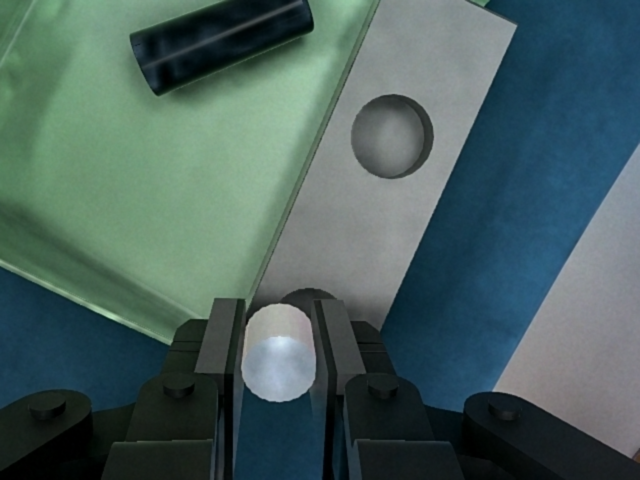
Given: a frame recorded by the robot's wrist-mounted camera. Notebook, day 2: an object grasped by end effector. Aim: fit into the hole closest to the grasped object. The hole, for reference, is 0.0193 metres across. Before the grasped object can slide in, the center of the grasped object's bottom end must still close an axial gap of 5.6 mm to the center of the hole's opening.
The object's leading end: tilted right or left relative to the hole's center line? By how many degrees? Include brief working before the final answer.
Leading end at (279, 334)
10 mm back along its center line: (279, 355)
If it were straight, that would be at (279, 348)
The difference has a component of 1.0 px left
At about 4.67 px/mm, that's 1.0 / 4.67 = 0.2 mm
Its tail end leans asin(0.2 / 10) = 1° that way, so its leading end points right
Final answer: right, 1°
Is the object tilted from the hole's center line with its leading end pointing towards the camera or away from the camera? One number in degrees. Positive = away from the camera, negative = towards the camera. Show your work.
Leading end at (279, 334)
10 mm back along its center line: (279, 355)
If it were straight, that would be at (279, 348)
The difference has a component of 7.5 px away from the camera
At about 4.48 px/mm, that's 7.5 / 4.48 = 1.7 mm
Its tail end leans asin(1.7 / 10) = 10° that way, so its leading end points towards the camera
Final answer: -10
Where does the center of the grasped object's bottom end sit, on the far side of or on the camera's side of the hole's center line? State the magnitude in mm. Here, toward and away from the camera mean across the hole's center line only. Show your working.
Leading end at (279, 334), hole at (308, 327)
Gap along the axis ≈ 5.6 mm
Pushed straight in, it lands at (279, 327)
Its miss has a component of 3.0 px towards the camera
Scale that way ≈ 4.05 px/mm
Offset = 3.0 / 4.05 = 0.7 mm
Final answer: camera's side, 0.7 mm
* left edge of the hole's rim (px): (268, 332)
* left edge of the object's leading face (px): (245, 338)
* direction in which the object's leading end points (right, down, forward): [-0.06, -0.31, 0.95]
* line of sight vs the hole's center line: 16°
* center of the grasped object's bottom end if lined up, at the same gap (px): (310, 334)
